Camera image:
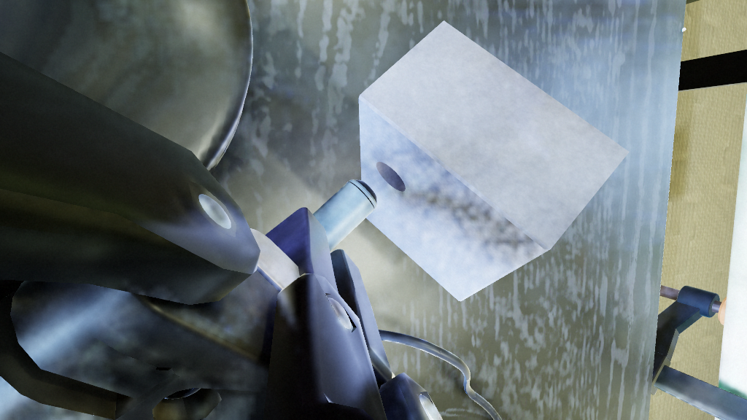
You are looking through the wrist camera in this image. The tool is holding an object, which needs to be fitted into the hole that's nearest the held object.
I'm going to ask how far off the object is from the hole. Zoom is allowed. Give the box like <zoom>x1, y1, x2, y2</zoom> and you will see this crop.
<zoom>300, 90, 440, 230</zoom>
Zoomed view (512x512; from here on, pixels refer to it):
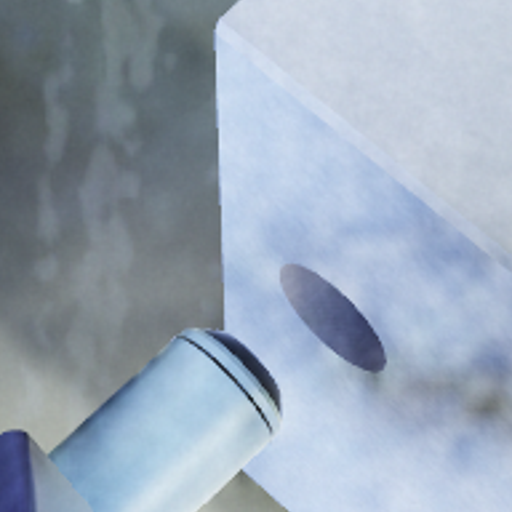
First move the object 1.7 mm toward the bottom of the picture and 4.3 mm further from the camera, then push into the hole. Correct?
No. Tilt the object's back end 2.9° nearer to the camera, pivoting on its leading end. Then make that move, and slide it straight in.
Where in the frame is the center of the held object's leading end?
(253, 360)
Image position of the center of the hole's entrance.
(331, 318)
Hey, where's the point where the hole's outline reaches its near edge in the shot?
(350, 301)
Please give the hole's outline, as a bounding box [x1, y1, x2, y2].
[279, 263, 386, 372]
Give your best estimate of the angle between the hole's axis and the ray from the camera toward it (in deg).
70.3
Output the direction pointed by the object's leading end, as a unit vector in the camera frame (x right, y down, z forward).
[0.71, -0.67, 0.21]
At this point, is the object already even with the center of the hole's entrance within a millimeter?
no
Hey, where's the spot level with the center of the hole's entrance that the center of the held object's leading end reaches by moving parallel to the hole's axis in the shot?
(330, 286)
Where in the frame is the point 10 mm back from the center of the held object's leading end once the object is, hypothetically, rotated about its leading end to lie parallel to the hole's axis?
(146, 465)
